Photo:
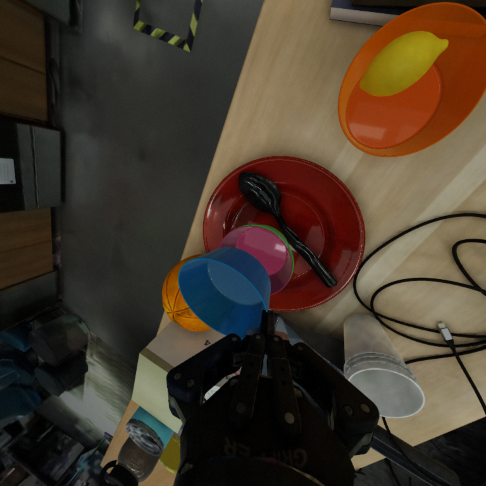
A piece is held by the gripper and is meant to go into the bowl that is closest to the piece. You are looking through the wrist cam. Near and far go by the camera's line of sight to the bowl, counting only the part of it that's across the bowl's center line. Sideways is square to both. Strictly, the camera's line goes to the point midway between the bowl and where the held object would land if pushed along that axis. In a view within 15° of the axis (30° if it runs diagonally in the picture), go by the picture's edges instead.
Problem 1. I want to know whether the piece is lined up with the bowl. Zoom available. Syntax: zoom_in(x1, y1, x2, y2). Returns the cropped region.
zoom_in(190, 210, 330, 350)
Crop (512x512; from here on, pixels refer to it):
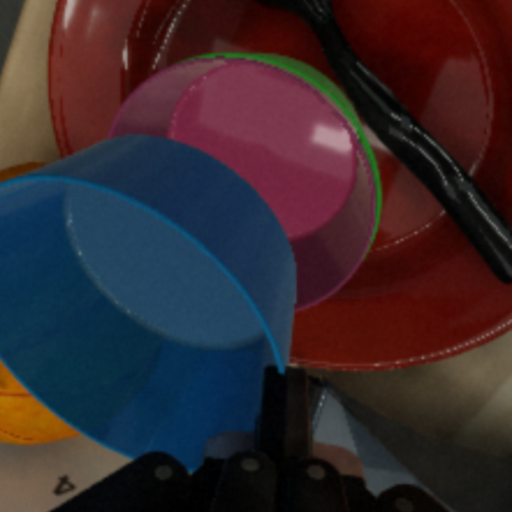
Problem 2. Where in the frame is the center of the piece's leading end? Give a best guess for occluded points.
(174, 245)
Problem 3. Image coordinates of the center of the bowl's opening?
(230, 194)
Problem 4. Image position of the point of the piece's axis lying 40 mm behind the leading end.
(119, 318)
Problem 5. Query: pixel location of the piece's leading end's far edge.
(129, 309)
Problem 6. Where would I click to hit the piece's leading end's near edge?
(231, 165)
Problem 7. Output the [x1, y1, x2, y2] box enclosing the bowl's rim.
[106, 62, 370, 313]
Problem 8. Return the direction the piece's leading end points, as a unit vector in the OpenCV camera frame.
[0.43, -0.46, 0.78]
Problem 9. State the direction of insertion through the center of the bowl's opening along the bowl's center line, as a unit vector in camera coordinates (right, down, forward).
[0.34, -0.32, 0.88]
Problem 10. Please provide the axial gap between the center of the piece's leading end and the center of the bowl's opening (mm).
42.0 mm
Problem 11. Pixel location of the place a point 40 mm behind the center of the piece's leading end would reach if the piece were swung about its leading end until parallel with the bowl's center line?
(129, 305)
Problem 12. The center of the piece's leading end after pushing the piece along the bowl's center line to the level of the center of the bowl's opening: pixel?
(210, 197)
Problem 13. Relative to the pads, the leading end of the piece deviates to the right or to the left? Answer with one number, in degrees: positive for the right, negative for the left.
17
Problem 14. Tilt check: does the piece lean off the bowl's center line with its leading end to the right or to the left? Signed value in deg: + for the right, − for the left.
0
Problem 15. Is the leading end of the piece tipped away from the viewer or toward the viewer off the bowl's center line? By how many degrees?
toward, 11 deg
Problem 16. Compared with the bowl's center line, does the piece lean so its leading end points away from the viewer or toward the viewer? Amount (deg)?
toward, 11 deg
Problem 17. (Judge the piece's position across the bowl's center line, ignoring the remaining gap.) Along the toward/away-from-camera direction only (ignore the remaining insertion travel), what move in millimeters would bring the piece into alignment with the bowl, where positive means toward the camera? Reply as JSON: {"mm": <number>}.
{"mm": 7.0}
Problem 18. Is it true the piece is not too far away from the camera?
No
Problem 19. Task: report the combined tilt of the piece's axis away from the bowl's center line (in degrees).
11 deg
